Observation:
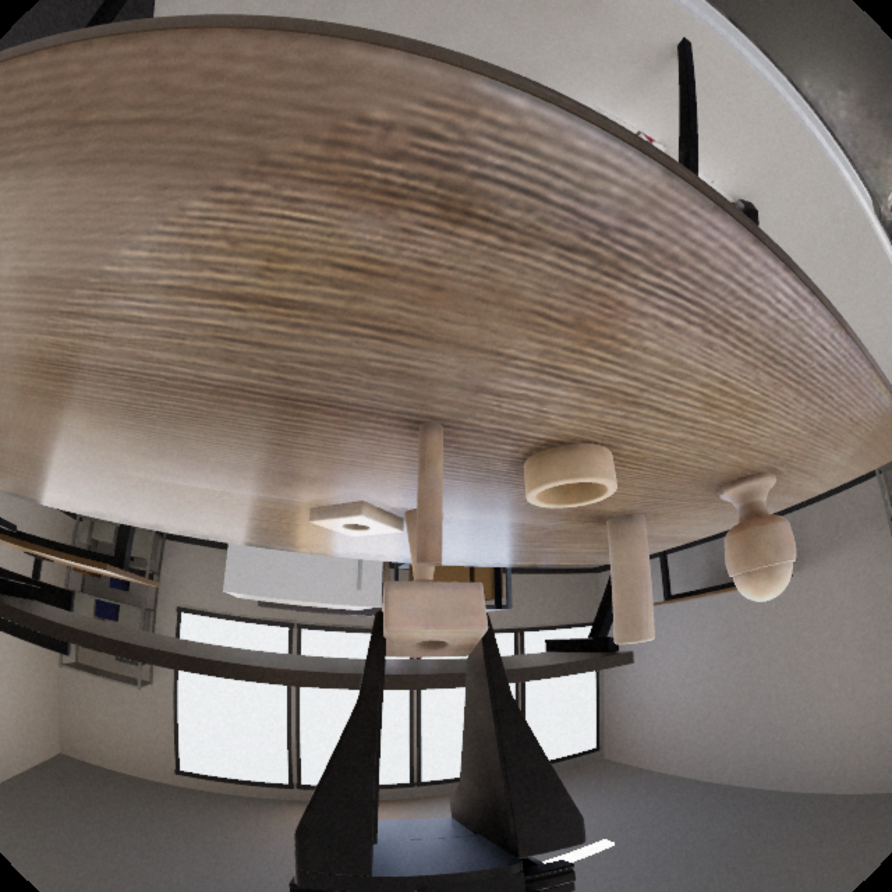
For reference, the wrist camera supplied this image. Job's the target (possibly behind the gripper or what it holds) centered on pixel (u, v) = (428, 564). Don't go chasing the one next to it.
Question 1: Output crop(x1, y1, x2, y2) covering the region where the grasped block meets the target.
crop(350, 510, 510, 670)
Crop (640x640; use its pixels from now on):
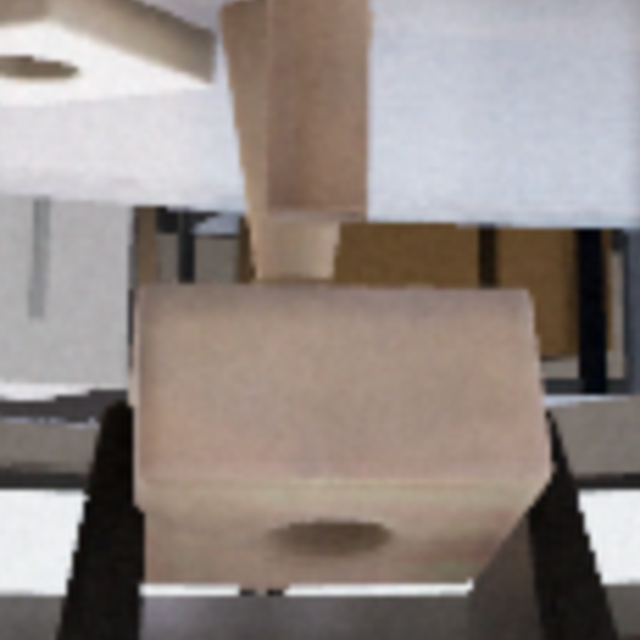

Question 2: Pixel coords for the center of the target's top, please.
[315, 218]

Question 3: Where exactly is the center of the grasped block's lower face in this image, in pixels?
[317, 360]

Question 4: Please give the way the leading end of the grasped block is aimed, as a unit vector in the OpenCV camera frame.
[-0.07, -0.71, 0.70]

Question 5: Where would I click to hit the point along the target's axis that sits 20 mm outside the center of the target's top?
[314, 463]

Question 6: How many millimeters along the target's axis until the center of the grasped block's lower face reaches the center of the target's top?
11.4 mm

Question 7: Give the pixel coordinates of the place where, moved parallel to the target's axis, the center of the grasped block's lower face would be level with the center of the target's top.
[317, 224]

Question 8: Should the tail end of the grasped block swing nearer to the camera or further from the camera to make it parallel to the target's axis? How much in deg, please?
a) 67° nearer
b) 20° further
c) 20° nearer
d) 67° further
b

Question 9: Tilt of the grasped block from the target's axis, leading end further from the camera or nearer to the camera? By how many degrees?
Further, 20°

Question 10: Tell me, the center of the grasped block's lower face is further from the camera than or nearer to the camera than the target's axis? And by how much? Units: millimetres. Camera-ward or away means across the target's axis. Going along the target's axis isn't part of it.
Hard to tell from this view: probably between 1.0 mm further and 14.0 mm further. A closer look or another angle would help.

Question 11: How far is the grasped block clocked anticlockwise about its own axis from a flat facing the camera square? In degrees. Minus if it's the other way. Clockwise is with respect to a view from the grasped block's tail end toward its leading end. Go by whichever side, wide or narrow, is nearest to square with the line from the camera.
-8

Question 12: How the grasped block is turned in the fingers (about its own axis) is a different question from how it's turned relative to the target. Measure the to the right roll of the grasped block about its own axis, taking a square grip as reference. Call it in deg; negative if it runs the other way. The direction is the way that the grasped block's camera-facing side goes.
0

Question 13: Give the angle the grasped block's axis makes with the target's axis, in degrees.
20°
